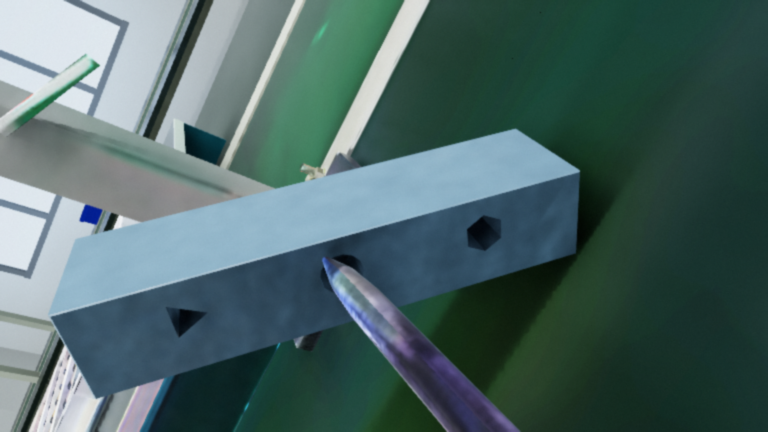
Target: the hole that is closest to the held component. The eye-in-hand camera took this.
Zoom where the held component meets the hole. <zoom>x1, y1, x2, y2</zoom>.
<zoom>200, 200, 390, 390</zoom>
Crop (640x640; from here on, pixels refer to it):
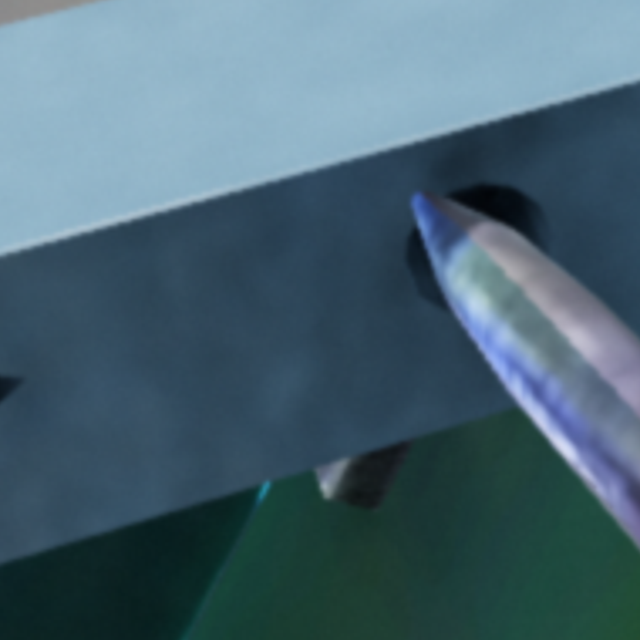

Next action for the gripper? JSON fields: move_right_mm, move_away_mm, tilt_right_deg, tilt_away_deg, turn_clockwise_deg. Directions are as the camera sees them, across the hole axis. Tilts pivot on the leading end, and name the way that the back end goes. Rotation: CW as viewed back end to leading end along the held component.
{"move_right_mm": 2.7, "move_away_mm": 8.1, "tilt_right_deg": -11, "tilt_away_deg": 3, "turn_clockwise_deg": 0}

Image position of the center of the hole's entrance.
(479, 249)

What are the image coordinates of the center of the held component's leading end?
(423, 201)

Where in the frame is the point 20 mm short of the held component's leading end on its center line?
(527, 315)

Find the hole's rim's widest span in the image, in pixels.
152

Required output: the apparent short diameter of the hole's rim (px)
122

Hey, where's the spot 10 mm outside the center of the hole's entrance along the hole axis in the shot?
(508, 319)

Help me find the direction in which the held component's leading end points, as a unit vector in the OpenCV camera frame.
[-0.45, -0.33, 0.83]

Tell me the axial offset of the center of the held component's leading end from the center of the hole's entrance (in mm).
2

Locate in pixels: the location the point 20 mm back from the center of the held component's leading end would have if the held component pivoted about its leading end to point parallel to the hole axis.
(481, 349)

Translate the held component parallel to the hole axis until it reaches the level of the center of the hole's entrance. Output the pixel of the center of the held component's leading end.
(417, 185)
